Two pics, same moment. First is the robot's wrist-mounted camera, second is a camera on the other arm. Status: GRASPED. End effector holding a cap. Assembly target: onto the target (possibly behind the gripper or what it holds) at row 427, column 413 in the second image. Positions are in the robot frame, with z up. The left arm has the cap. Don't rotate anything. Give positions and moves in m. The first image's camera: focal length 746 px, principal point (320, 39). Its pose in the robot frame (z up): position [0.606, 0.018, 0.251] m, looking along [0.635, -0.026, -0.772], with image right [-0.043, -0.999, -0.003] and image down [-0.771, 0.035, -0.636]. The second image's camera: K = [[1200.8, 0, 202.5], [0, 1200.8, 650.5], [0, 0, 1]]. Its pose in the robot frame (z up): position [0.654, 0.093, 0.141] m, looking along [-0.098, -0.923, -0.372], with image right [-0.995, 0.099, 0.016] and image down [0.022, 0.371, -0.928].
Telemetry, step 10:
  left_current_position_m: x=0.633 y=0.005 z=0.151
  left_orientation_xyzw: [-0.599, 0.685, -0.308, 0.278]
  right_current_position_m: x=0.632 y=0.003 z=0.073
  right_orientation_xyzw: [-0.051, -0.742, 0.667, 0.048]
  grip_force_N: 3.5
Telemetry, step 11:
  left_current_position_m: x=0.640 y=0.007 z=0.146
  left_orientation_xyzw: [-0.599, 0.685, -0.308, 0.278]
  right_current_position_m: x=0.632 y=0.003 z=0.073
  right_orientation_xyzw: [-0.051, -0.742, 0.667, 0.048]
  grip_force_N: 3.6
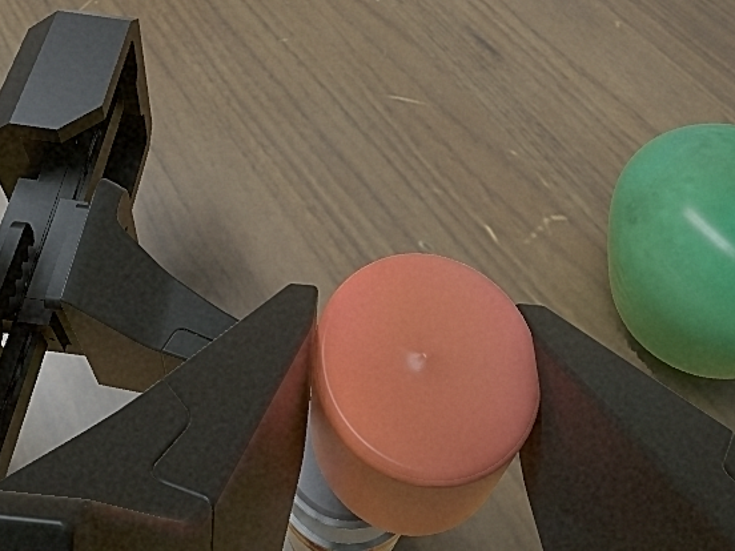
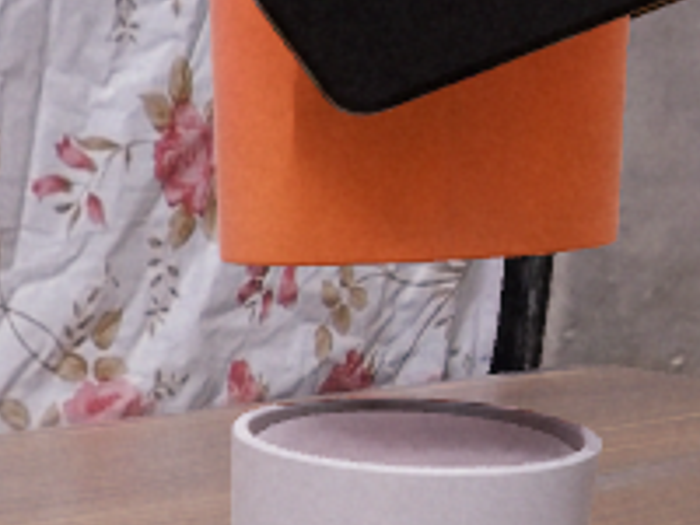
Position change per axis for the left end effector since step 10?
x=0.007 y=0.002 z=-0.005

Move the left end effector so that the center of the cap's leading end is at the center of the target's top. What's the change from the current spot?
x=0.001 y=0.008 z=-0.011
